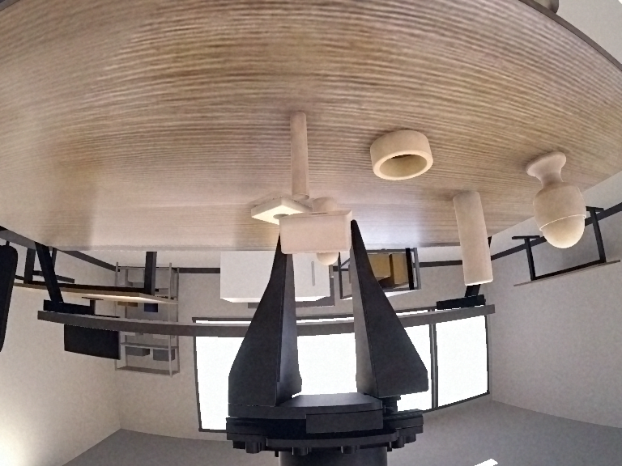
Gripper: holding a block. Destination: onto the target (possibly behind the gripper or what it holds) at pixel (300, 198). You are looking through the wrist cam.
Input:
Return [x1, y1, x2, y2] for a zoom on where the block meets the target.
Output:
[250, 160, 360, 270]
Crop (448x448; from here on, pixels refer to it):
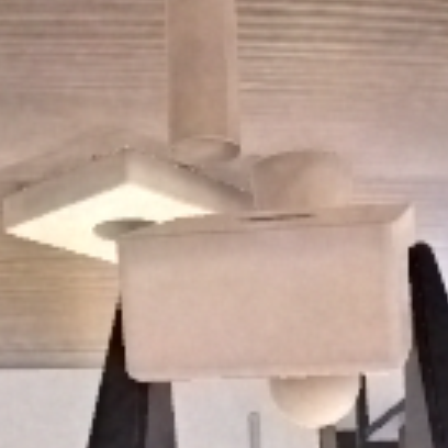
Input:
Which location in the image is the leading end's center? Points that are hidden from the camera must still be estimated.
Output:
[274, 217]
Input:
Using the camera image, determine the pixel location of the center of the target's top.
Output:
[205, 154]
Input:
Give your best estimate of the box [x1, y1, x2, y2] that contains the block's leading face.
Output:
[111, 201, 413, 237]
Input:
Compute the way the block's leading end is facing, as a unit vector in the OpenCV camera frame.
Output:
[-0.07, -0.99, -0.13]
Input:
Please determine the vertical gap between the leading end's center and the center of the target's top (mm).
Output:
9.3 mm
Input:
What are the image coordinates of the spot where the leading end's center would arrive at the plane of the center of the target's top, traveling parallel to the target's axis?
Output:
[270, 142]
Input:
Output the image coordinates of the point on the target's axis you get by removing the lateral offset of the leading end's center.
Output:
[208, 228]
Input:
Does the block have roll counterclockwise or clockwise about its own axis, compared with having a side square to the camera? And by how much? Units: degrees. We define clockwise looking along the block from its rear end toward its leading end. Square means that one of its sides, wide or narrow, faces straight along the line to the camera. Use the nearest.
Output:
Counterclockwise, 10 deg
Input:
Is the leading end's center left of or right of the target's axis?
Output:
Right
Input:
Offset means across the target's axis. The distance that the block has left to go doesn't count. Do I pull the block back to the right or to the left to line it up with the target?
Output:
left
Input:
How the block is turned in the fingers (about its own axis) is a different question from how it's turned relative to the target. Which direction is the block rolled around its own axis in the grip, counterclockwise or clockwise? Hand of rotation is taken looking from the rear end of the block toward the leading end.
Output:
Counterclockwise
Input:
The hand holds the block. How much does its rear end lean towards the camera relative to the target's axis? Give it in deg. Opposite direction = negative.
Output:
-23
